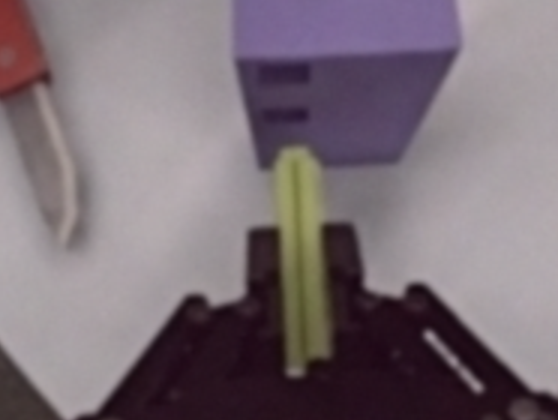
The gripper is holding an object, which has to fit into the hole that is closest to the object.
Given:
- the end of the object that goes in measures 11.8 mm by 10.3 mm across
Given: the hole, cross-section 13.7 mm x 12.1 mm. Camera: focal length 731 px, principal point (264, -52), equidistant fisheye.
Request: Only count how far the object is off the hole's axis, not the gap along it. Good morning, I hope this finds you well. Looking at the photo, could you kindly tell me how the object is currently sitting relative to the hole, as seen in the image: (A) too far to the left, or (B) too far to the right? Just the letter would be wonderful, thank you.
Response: B
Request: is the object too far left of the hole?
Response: no
